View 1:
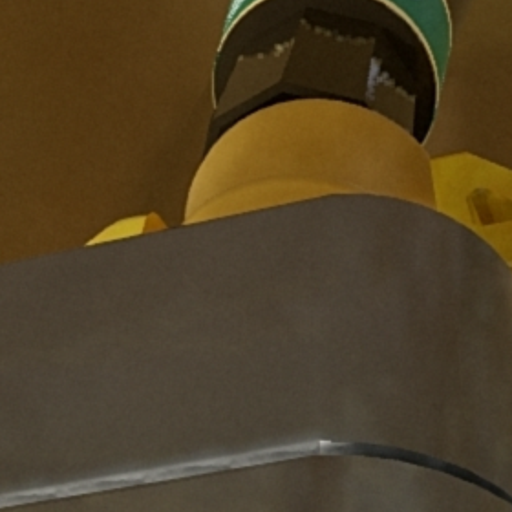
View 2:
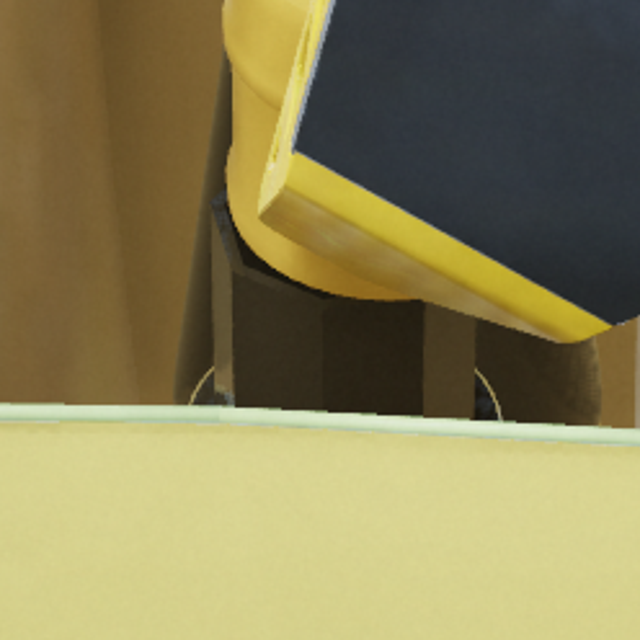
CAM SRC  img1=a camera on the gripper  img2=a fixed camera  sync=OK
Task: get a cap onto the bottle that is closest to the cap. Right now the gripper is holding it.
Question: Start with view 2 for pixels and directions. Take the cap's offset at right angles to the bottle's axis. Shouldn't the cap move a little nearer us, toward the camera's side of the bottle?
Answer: Yes
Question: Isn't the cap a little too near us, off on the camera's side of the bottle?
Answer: No
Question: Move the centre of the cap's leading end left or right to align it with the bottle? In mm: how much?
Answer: left, 4.6 mm
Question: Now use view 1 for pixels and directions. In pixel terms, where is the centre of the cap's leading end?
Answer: [320, 220]
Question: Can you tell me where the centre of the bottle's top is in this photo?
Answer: [300, 184]
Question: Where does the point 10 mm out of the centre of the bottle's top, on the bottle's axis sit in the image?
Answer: [291, 220]
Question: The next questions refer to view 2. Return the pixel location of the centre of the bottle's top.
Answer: [345, 217]
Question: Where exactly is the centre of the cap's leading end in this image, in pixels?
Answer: [389, 192]
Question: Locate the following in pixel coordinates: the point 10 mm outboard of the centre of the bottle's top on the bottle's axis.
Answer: [344, 144]
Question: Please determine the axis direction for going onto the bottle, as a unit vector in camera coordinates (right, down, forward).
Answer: [0.00, 0.75, 0.66]
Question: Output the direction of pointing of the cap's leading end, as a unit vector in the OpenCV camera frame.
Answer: [-0.01, 0.76, 0.65]
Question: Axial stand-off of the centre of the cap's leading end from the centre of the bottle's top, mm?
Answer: 2.3 mm
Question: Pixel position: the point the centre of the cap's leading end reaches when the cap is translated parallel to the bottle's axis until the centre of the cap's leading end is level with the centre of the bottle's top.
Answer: [389, 208]
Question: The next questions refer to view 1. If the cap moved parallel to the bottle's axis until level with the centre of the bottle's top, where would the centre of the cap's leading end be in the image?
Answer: [321, 212]
